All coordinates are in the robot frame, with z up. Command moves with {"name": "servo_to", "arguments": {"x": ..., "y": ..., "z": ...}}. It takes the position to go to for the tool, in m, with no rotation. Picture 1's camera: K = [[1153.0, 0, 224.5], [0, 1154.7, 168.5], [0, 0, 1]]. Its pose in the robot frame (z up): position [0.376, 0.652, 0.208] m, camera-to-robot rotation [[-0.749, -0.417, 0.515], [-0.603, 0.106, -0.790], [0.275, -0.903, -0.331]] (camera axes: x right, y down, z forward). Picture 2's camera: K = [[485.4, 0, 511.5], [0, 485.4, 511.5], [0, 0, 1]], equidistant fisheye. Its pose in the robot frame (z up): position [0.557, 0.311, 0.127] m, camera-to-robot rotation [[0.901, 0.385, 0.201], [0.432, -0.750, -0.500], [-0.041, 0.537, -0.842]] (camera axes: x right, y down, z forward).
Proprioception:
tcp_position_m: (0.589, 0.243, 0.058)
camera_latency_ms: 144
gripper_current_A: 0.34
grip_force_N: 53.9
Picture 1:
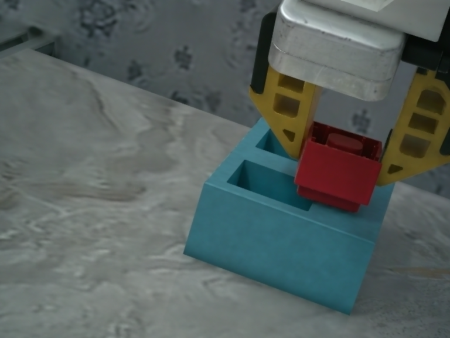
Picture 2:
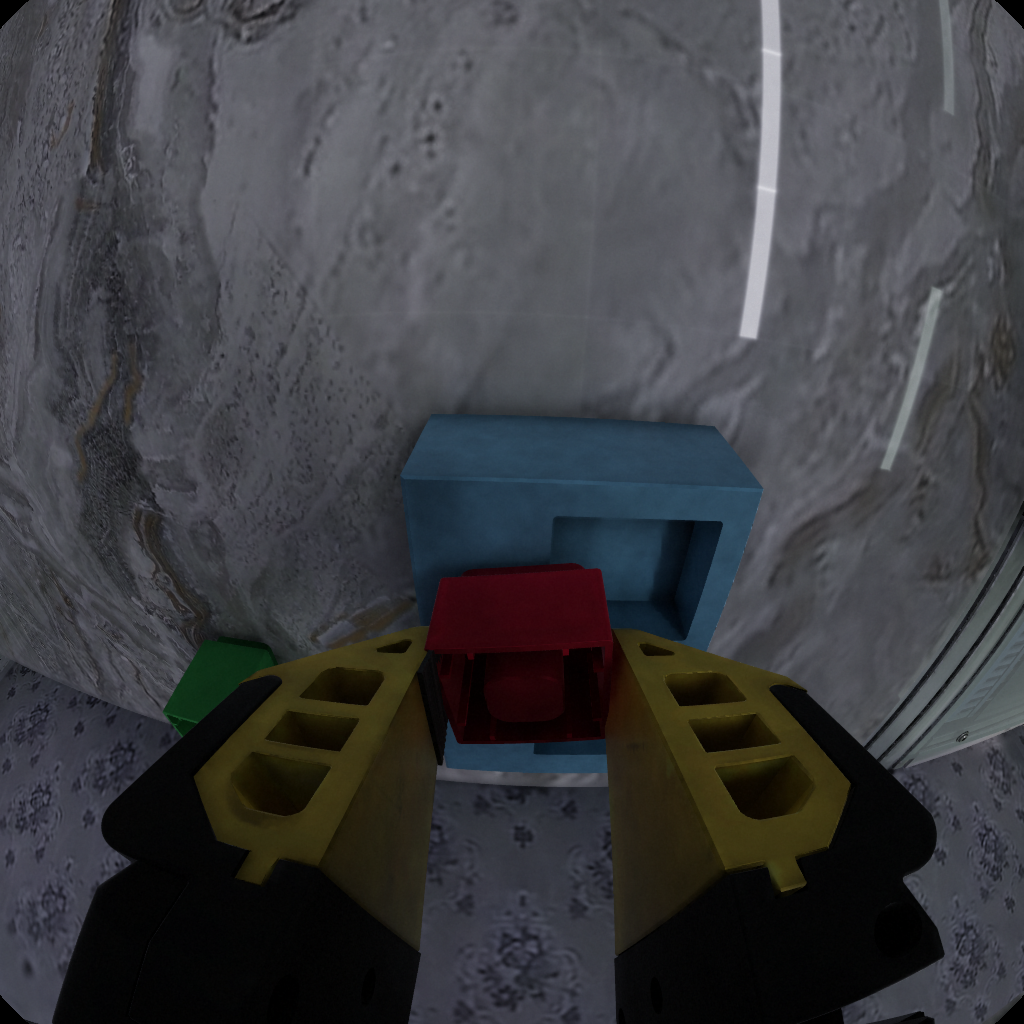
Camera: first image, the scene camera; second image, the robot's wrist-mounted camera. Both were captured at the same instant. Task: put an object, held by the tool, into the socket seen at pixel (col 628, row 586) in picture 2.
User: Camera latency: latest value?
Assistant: 144 ms

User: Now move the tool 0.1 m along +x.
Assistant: {"name": "servo_to", "arguments": {"x": 0.689, "y": 0.243, "z": 0.058}}

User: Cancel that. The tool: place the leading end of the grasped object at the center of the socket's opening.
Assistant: {"name": "servo_to", "arguments": {"x": 0.606, "y": 0.258, "z": 0.057}}
